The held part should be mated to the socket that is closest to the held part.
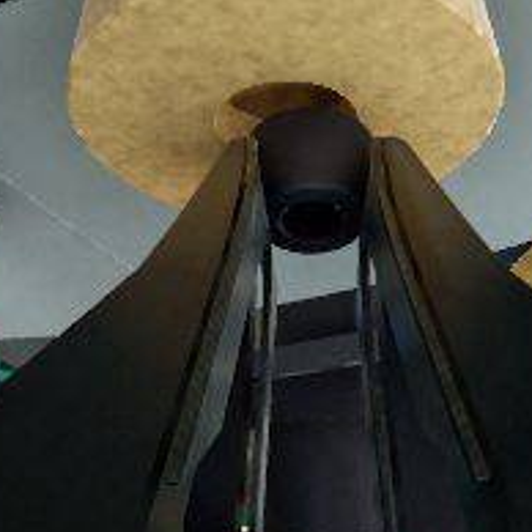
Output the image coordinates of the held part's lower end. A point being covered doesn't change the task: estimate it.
[309, 153]

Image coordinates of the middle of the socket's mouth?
[286, 124]

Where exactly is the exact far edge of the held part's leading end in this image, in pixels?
[310, 197]

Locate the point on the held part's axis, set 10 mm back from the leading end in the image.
[311, 207]

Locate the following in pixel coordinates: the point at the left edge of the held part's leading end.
[242, 155]

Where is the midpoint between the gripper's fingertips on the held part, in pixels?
[309, 177]

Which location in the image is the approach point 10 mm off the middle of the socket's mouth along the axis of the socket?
[288, 186]

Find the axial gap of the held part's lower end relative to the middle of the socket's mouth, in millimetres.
3

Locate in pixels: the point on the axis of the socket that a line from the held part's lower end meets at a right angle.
[286, 143]

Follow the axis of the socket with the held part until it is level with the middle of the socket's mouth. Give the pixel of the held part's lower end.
[308, 135]

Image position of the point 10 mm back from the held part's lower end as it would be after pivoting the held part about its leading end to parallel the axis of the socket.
[313, 217]

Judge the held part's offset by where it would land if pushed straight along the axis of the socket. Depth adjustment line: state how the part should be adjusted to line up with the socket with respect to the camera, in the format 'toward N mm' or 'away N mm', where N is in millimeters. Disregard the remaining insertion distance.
toward 3 mm

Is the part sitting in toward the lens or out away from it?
out

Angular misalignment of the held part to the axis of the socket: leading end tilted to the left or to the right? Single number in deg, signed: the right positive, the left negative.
1

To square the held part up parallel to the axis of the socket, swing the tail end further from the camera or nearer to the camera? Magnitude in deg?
13° further
